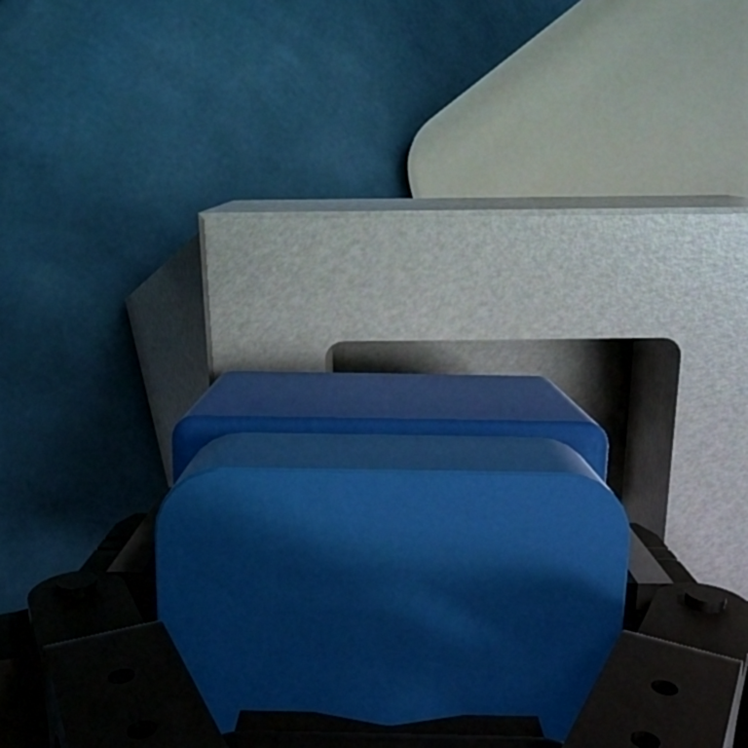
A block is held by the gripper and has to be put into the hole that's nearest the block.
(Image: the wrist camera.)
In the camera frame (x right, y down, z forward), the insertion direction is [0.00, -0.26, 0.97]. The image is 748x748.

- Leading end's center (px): (382, 534)
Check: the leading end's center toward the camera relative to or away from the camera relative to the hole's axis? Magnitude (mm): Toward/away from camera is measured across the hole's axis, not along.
0.1 mm away
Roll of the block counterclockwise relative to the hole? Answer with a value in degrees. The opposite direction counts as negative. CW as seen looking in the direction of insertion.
-2
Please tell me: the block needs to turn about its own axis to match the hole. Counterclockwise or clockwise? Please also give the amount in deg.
2 degrees counterclockwise
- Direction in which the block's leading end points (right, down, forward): [-0.01, -0.19, 0.98]
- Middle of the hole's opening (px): (498, 504)
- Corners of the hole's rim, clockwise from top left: (324, 341), (682, 337), (654, 651), (332, 655)
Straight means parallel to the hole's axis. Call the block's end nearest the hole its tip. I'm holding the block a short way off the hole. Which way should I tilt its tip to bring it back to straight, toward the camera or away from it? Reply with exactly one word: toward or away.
toward
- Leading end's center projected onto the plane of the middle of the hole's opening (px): (382, 526)
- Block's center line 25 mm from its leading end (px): (385, 591)
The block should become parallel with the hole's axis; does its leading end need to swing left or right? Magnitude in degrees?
1 degree right
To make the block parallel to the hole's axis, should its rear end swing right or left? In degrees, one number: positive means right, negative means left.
-1
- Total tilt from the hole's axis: 4 degrees
